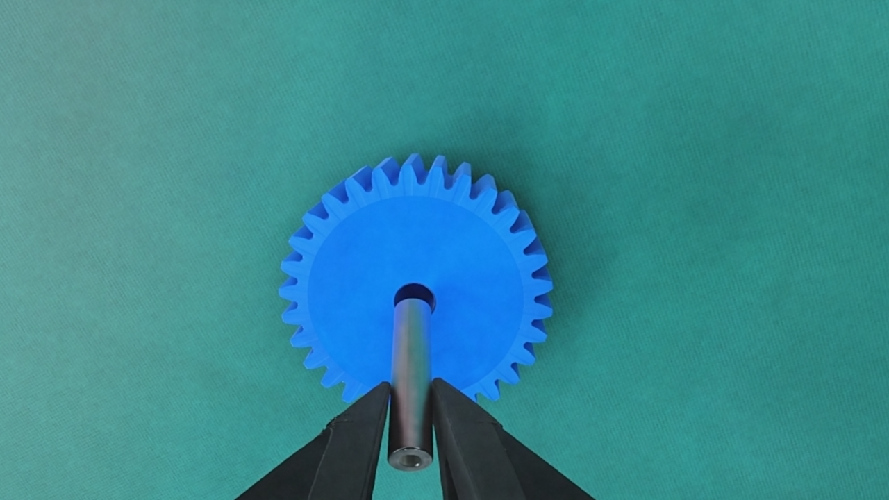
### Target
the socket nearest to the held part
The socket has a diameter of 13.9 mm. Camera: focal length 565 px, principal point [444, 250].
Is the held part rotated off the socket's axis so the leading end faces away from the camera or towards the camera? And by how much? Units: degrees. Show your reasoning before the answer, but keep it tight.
If it were straight, the held part would be seen about 23° from end-on
It's seen about 47° from end-on
Its back end leans 47 - 23 = 24° away from the camera, so its leading end points towards the camera
Final answer: 24° towards

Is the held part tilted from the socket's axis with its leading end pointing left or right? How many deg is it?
9° left

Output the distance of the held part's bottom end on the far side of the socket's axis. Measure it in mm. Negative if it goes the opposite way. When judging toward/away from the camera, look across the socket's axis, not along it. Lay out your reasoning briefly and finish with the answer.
Leading end at [412, 310], socket at [414, 302]
Gap along the axis ≈ 12.9 mm
Pushed straight in, it lands at [416, 296]
Its miss has a component of 6.1 px towards the camera
Scale that way ≈ 2.64 px/mm
Offset = 6.1 / 2.64 = 2.3 mm
Final answer: -2.3
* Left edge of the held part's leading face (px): [394, 308]
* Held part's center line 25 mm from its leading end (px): [411, 371]
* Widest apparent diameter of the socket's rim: 39 px
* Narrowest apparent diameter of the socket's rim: 36 px
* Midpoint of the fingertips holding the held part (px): [411, 397]
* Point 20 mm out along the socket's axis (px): [409, 325]
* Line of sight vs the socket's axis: 22°
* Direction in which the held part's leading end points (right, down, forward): [-0.03, -0.65, 0.76]
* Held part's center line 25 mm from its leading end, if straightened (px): [404, 343]
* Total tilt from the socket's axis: 25°
